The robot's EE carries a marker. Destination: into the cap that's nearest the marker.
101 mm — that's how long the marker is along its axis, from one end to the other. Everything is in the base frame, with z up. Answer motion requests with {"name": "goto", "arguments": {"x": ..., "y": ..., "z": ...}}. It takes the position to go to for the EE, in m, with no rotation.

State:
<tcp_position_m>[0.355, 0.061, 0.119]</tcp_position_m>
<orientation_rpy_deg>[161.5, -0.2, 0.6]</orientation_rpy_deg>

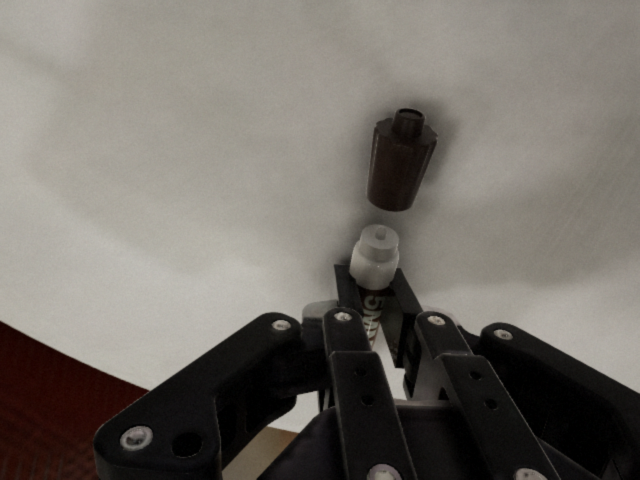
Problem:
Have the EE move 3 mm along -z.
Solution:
{"name": "goto", "arguments": {"x": 0.355, "y": 0.061, "z": 0.116}}
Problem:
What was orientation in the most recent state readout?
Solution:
[161.5, -0.2, 0.6]
